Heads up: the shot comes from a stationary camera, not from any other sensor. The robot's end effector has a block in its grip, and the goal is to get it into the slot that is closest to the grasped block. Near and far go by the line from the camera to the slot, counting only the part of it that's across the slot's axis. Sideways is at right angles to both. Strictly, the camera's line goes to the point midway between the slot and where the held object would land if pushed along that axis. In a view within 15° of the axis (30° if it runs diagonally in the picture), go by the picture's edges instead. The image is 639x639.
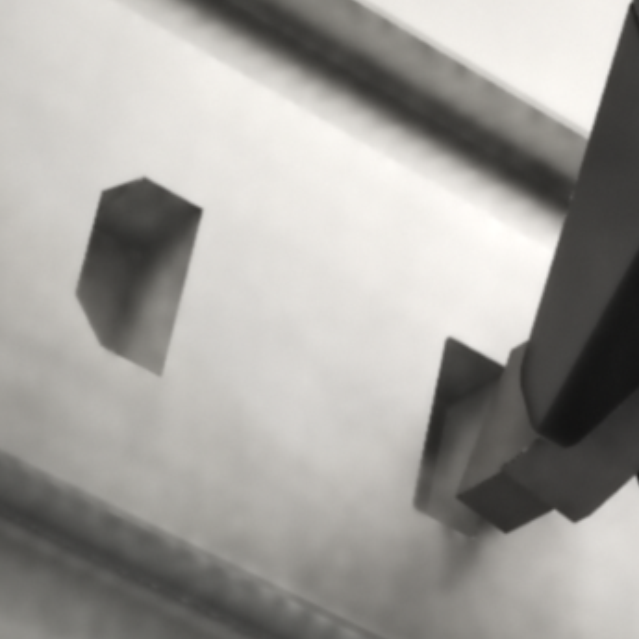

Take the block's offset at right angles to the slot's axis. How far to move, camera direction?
2.6 mm toward the camera.
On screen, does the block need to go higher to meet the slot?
Yes
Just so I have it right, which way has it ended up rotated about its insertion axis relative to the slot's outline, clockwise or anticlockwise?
Clockwise
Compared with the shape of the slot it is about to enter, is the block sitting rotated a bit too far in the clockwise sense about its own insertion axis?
Yes
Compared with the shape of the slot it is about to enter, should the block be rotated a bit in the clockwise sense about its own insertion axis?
No
